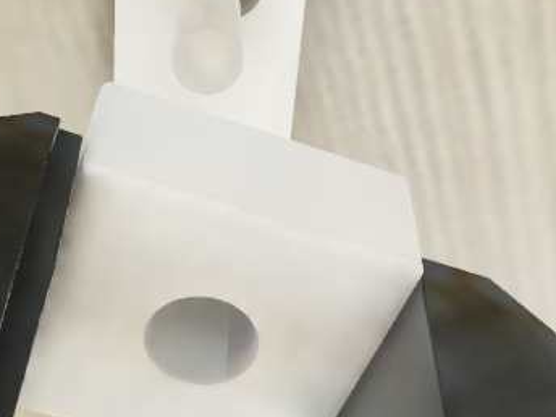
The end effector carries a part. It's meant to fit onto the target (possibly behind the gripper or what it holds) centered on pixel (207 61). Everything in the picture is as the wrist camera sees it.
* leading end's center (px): (211, 246)
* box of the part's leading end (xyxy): [35, 76, 409, 384]
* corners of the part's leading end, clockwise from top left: (104, 76), (409, 175), (297, 384), (35, 309)
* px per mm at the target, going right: 8.0
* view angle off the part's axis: 36°
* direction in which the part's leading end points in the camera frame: [0.06, -0.62, 0.78]
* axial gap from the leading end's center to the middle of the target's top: 34 mm
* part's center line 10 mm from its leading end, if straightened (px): (210, 300)
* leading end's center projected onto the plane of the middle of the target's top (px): (211, 114)

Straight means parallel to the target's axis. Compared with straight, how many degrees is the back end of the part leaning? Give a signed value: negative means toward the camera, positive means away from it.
+6°

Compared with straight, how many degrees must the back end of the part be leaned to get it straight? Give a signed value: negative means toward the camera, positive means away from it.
-6°

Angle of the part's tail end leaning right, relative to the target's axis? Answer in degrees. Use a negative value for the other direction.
-3

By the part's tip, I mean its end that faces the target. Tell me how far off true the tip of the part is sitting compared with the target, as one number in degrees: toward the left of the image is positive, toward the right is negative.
-3°

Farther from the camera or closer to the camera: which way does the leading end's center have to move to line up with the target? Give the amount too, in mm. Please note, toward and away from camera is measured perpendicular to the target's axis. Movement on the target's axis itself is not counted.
7 mm closer

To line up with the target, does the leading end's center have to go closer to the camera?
yes

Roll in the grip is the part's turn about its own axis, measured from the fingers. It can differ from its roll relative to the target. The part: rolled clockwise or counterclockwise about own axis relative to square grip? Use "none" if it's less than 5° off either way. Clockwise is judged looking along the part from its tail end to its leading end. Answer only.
none

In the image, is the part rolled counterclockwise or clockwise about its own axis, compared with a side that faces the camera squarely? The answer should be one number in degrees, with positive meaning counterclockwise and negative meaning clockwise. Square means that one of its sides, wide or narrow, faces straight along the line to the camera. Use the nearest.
-14
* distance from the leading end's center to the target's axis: 7 mm
